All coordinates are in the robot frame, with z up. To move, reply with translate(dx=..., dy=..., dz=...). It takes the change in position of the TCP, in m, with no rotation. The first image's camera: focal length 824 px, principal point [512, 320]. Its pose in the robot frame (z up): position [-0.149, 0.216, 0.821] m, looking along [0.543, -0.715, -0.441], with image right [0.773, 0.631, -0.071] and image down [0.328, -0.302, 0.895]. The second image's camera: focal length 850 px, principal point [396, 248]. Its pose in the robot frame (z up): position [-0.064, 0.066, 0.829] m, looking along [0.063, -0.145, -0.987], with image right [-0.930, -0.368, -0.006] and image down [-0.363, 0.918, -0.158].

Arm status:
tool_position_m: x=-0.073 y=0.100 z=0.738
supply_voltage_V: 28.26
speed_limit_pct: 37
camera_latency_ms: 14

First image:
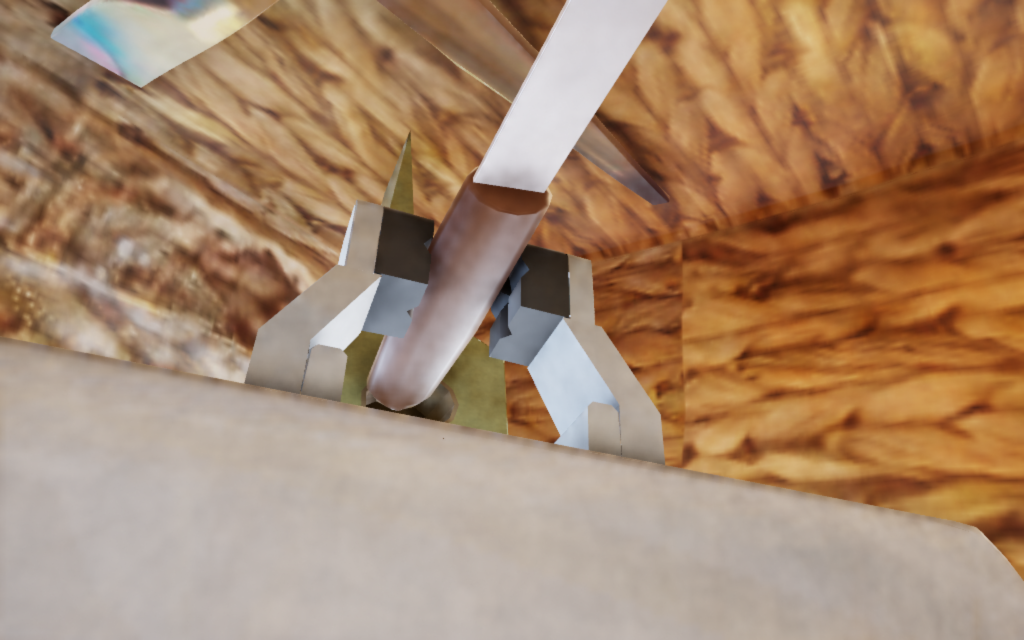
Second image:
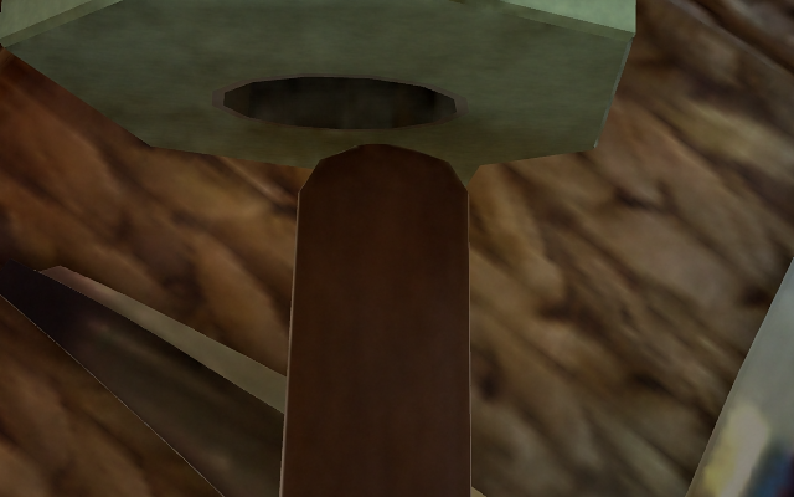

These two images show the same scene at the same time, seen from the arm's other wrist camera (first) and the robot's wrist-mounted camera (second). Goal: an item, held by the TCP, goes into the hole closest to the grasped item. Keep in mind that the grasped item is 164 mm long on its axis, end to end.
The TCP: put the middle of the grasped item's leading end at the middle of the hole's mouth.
translate(dx=0.006, dy=-0.003, dz=0.000)
